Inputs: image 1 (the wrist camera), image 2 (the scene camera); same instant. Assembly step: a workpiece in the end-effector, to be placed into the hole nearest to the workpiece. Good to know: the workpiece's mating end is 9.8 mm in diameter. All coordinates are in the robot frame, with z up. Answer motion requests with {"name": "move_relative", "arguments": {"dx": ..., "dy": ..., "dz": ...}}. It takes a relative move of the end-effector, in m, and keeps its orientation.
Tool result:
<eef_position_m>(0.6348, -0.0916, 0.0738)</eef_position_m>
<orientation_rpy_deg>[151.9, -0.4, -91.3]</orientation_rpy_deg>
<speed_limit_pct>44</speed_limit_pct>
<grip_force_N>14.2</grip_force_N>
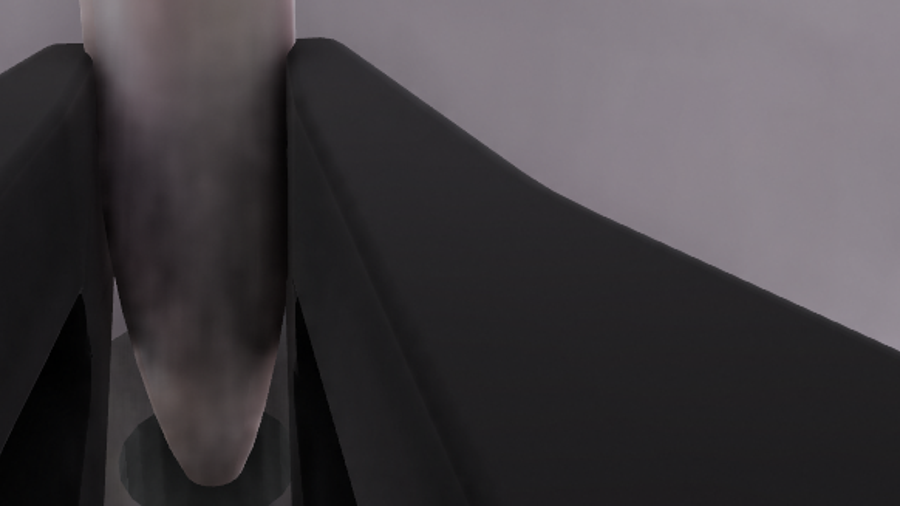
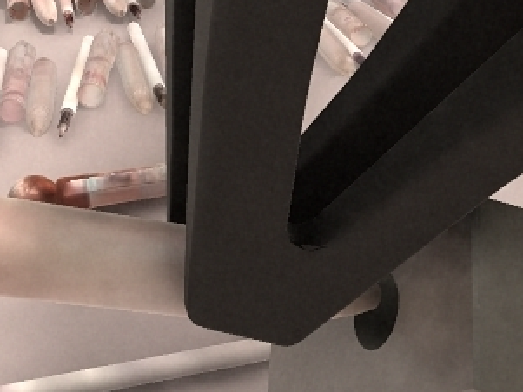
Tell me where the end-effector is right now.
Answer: (0.6348, -0.0916, 0.0738)
